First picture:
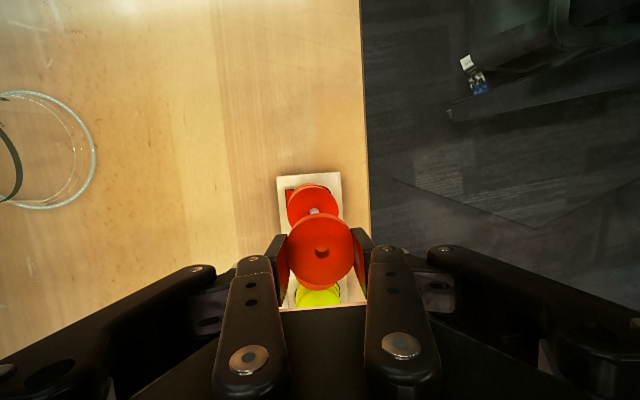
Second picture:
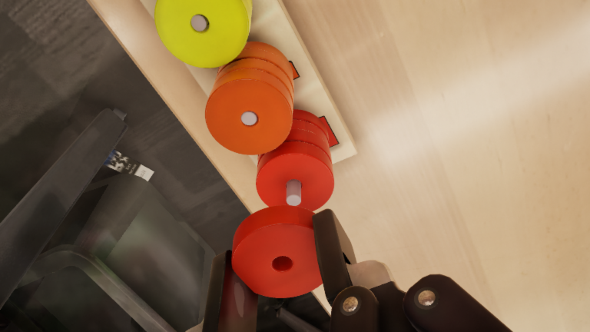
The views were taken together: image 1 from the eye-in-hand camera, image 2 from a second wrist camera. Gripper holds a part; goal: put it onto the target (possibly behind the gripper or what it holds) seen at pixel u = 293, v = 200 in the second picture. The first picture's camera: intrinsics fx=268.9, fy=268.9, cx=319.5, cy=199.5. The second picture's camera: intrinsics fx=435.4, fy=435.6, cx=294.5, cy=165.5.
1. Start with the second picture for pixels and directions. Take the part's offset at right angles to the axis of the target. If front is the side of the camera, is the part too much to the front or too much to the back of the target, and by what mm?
Too much to the front, 9 mm.
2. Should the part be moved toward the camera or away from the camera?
away from the camera
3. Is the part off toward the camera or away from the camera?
toward the camera
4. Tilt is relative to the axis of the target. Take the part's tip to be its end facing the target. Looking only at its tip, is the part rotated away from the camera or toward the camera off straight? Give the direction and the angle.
Away from the camera, 3°
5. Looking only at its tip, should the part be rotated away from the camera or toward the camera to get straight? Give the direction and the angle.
Toward the camera, 3°
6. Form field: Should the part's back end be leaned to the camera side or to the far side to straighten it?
The back end should be leaned 3° to the far side.
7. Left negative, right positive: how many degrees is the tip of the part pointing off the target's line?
-4°
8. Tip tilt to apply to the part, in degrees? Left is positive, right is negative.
-4°
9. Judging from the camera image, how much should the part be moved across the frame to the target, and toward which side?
4 mm toward the right
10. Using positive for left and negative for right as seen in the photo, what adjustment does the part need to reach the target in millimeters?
-4 mm
